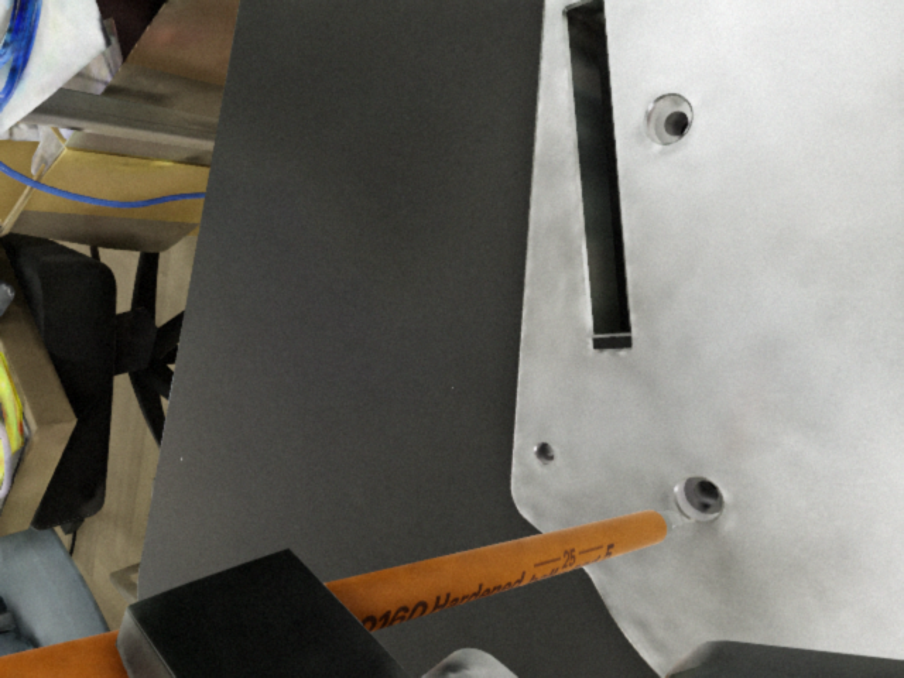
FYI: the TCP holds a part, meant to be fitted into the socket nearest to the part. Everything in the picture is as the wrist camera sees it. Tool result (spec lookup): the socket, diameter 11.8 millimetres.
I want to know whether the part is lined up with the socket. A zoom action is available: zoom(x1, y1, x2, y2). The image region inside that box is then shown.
zoom(600, 440, 770, 610)
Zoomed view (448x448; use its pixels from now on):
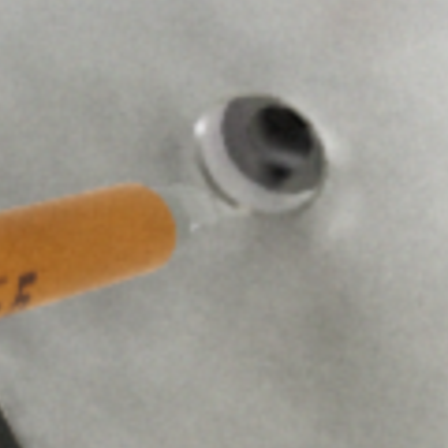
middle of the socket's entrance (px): (259, 155)
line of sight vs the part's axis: 27.5 degrees
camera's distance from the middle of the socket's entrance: 19.4 cm
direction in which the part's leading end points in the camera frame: [0.69, 0.07, 0.72]
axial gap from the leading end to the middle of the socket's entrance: 19.1 mm
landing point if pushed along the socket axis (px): (260, 153)
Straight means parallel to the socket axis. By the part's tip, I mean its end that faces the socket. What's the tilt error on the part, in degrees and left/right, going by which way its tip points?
7.5° right
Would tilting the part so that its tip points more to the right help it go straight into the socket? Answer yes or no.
no
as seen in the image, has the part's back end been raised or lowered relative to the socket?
it's been raised.
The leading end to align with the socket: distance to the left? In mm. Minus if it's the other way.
0.1
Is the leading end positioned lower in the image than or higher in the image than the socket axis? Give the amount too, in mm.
higher, 0.2 mm
